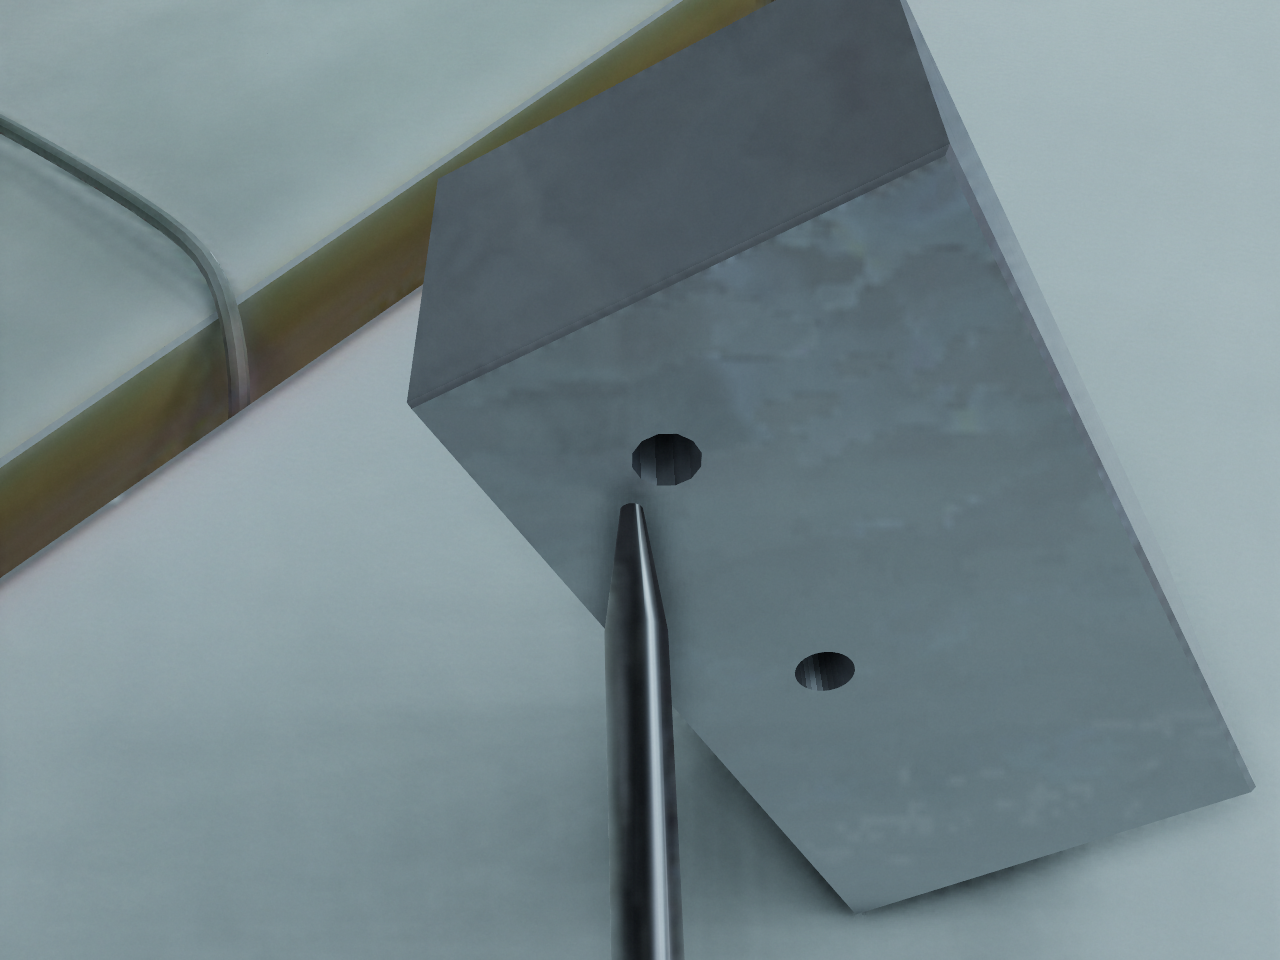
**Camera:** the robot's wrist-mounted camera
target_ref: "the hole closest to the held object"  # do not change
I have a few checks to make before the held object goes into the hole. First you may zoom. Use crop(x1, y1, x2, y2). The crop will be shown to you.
crop(270, 300, 890, 920)
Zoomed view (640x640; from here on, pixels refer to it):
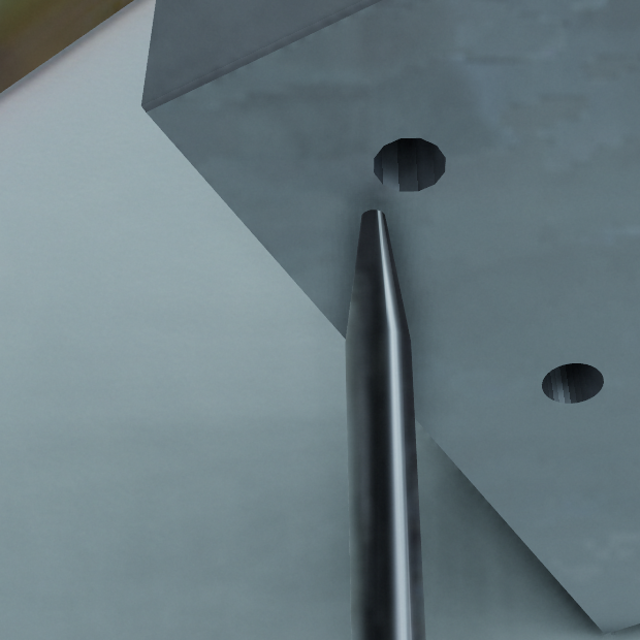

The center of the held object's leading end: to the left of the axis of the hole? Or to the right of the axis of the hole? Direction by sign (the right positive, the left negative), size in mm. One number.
-2.9

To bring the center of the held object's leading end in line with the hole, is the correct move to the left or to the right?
right

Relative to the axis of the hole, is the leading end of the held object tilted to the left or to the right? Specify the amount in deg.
0.0 deg

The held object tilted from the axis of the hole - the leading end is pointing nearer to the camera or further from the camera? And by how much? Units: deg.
nearer, 11.0 deg

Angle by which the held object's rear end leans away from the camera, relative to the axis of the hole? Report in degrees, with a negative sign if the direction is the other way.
11.0

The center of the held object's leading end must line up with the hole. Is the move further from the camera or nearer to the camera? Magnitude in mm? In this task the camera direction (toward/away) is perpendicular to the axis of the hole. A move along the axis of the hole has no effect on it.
nearer, 3.8 mm

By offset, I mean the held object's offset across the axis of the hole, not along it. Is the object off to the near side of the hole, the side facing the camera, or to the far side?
far
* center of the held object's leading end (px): (373, 216)
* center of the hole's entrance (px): (409, 165)
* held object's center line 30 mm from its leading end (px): (386, 602)
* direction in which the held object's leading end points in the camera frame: [-0.03, -0.80, 0.59]
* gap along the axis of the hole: 1.4 mm
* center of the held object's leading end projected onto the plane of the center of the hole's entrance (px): (372, 204)
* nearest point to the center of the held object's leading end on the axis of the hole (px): (410, 177)
